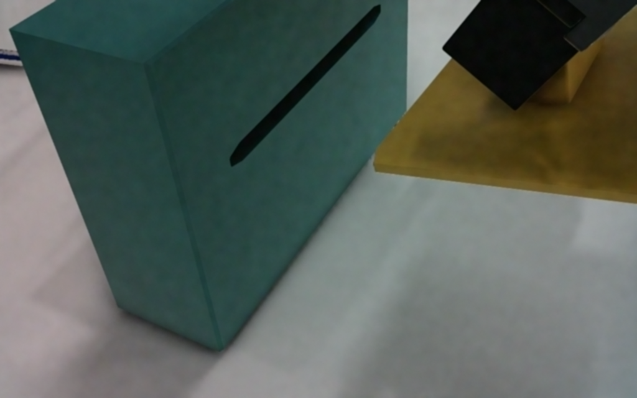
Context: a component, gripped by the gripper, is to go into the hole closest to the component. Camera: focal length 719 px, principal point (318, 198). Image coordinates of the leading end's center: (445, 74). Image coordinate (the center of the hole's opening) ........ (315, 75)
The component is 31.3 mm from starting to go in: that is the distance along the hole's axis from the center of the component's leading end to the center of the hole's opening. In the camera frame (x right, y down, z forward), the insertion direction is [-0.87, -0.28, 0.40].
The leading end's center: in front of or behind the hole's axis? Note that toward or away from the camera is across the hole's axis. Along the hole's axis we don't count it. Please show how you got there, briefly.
Leading end at (445, 74), hole at (315, 75)
Gap along the axis ≈ 31.3 mm
Pushed straight in, it lands at (316, 46)
Its miss has a component of 5.3 px toward the viewer
Scale that way ≈ 1.93 px/mm
Offset = 5.3 / 1.93 = 2.7 mm
=> In front

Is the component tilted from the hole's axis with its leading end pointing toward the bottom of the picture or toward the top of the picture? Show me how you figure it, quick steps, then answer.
Leading end at (445, 74)
30 mm back along its center line: (591, 79)
If it were straight, that would be at (589, 105)
The difference has a component of 25.2 px toward the top of the picture
At about 5.32 px/mm, that's 25.2 / 5.32 = 4.7 mm
Its back end leans asin(4.7 / 30) = 9° that way, so its leading end points toward the bottom of the picture
=> Down

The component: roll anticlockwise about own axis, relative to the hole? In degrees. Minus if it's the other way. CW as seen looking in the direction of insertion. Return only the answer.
-1

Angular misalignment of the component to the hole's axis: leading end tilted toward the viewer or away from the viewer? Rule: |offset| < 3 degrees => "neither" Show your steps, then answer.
If it were straight, the component would be seen about 73° from end-on
It's seen about 66° from end-on
Its back end leans 73 - 66 = 7° toward the viewer, so its leading end points away from the viewer
=> Away

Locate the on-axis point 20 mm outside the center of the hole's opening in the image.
(393, 93)
